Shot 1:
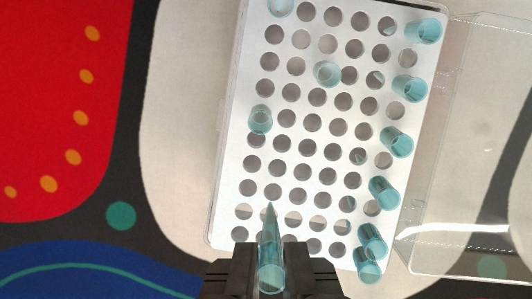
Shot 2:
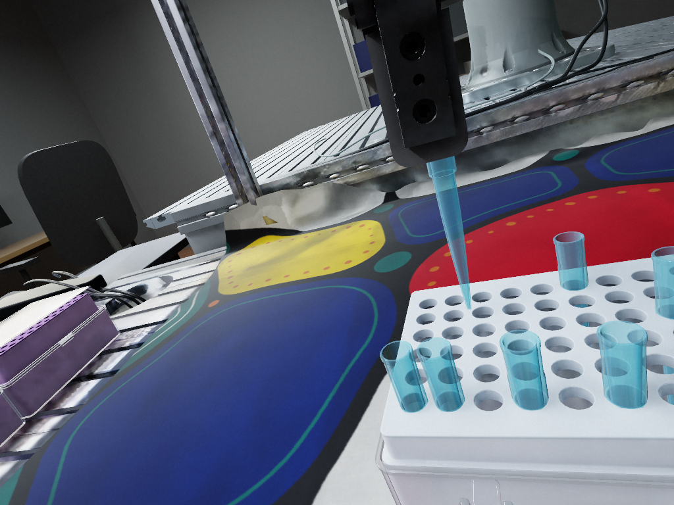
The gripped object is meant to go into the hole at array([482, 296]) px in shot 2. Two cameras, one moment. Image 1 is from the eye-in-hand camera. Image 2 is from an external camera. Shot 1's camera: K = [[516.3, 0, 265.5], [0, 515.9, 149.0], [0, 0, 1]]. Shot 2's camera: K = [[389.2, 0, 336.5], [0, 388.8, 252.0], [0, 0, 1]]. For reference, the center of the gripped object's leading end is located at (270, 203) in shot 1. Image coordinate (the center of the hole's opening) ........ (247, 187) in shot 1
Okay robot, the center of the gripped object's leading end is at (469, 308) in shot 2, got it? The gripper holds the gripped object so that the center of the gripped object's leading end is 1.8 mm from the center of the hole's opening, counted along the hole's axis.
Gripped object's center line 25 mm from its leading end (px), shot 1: (270, 223)
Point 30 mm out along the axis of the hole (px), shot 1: (245, 213)
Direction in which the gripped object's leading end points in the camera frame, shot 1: [0.00, -0.20, 0.98]
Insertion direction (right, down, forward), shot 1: [0.00, -0.24, 0.97]
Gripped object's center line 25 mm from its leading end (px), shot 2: (457, 248)
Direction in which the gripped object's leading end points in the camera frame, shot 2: [0.28, 0.89, 0.35]
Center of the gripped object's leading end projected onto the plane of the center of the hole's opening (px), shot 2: (470, 312)
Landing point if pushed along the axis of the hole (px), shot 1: (270, 201)
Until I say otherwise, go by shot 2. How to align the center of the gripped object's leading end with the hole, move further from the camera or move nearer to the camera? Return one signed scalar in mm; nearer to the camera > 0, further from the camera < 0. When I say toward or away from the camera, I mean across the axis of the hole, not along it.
-10
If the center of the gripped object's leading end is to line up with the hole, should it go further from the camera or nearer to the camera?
Further
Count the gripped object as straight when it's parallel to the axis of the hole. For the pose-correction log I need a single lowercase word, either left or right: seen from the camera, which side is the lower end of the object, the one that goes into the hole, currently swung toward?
left
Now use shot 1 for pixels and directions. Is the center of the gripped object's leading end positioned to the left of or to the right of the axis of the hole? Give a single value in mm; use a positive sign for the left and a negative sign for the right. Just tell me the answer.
-9
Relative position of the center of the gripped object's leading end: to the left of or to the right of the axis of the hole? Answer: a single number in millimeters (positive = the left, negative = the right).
-9
